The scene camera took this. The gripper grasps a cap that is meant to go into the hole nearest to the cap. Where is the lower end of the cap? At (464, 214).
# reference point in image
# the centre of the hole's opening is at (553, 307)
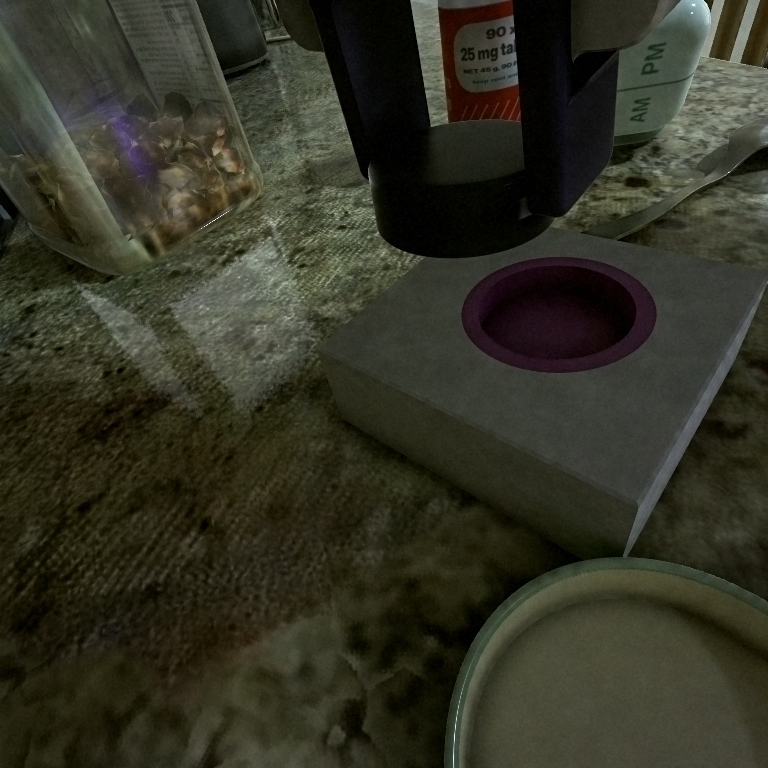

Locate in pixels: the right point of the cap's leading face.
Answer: (556, 209)
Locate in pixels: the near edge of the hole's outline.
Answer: (558, 359)
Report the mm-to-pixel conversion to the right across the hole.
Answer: 3.8
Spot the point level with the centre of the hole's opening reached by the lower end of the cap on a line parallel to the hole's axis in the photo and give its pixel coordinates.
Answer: (473, 332)
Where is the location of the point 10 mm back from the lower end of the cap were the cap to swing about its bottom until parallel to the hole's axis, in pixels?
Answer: (460, 171)
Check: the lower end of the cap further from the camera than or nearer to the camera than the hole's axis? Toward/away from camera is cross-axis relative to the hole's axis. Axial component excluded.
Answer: Nearer
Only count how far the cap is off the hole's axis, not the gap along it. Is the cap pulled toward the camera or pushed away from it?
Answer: pulled
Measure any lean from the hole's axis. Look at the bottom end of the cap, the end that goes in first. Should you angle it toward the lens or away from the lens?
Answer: away
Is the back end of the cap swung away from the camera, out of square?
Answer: Yes
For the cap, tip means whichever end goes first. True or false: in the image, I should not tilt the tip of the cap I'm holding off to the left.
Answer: True
